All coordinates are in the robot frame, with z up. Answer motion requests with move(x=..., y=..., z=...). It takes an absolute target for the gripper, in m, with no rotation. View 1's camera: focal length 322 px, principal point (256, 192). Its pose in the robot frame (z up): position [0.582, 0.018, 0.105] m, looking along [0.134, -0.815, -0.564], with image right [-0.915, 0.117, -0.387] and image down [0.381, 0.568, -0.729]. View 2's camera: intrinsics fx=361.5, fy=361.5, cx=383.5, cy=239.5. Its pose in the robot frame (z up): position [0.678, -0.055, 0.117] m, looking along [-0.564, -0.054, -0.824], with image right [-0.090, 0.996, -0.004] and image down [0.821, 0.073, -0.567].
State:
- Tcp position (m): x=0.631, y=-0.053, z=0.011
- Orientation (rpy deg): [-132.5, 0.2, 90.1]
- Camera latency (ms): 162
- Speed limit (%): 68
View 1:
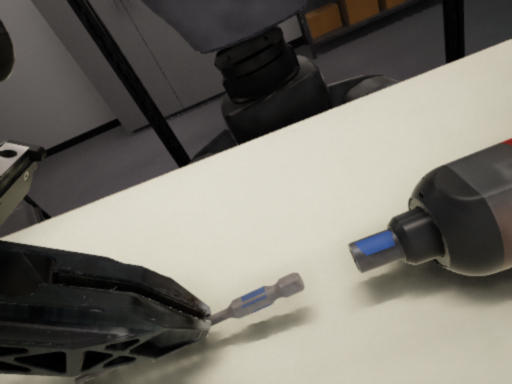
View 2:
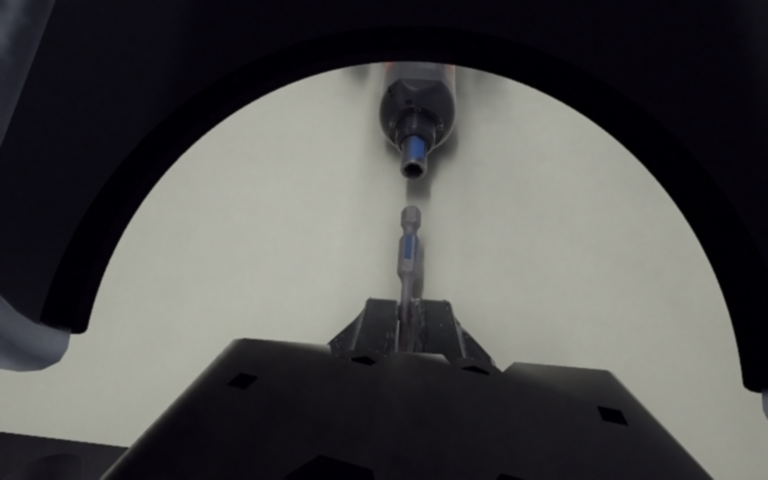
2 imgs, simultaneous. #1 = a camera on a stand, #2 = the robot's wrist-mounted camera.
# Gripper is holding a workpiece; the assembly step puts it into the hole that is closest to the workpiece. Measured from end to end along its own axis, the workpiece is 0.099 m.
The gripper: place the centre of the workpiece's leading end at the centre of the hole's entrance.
move(x=0.612, y=-0.053, z=0.012)
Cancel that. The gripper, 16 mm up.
move(x=0.631, y=-0.053, z=0.027)
